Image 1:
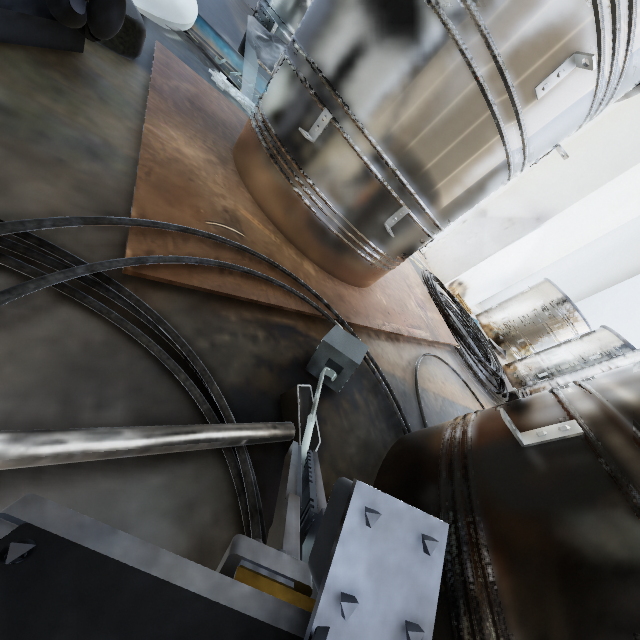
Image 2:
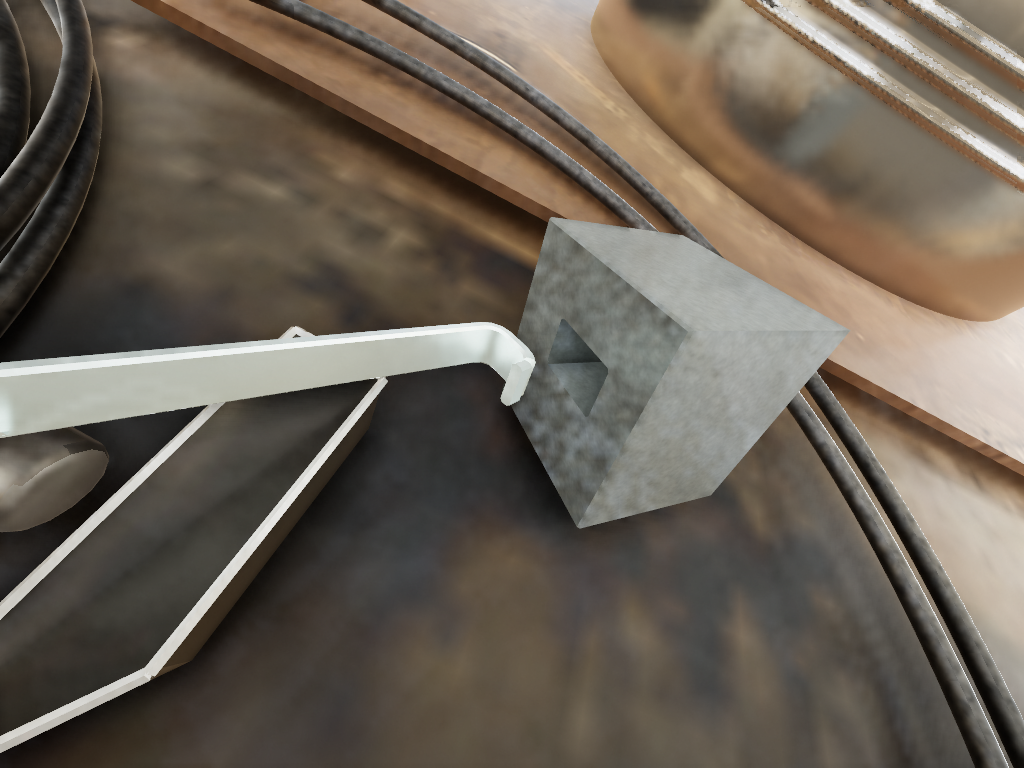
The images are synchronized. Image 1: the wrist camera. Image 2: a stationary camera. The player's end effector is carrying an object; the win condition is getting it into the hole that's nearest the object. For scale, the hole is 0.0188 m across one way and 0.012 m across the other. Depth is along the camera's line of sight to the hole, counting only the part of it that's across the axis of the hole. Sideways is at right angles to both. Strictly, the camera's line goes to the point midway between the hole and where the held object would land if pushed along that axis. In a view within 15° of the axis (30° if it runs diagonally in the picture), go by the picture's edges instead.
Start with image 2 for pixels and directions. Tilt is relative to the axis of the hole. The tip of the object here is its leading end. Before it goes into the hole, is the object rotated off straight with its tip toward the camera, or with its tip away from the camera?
It's rotated with its tip away from the camera.

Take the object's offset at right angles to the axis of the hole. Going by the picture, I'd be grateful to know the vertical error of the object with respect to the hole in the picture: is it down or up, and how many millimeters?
Up, 1.9 mm

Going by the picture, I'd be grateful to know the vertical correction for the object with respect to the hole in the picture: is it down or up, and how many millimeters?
Down, 1.9 mm

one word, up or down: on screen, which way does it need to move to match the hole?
down

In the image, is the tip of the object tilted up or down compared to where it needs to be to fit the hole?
up

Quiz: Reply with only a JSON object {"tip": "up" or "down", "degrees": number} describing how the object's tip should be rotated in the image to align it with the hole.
{"tip": "down", "degrees": 5.9}

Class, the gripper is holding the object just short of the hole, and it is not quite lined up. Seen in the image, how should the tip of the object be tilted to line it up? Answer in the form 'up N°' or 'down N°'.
down 5.9°
